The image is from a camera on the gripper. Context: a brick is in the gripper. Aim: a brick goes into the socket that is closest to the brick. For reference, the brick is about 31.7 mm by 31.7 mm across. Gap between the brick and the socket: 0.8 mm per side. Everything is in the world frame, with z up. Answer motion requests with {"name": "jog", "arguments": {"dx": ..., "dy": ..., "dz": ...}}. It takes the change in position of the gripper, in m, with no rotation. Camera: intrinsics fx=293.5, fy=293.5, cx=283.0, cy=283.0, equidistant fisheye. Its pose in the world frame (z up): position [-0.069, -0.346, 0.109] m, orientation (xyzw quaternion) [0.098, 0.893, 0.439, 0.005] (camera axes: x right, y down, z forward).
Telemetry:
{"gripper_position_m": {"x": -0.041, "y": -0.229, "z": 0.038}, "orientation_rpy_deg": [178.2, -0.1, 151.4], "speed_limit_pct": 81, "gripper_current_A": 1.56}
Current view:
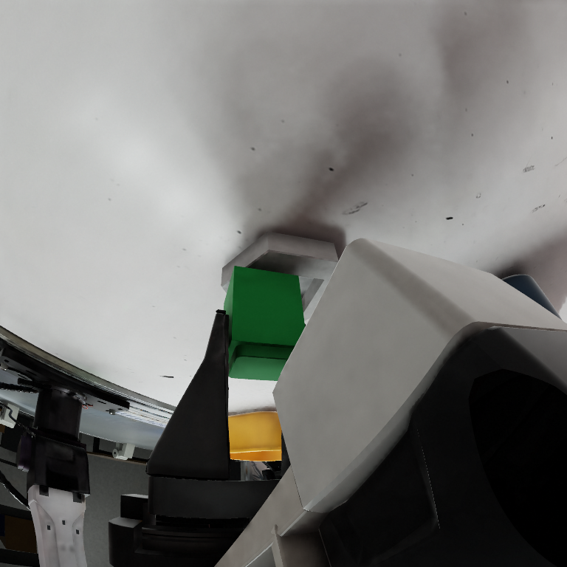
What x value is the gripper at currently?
-0.041 m
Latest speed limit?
81%
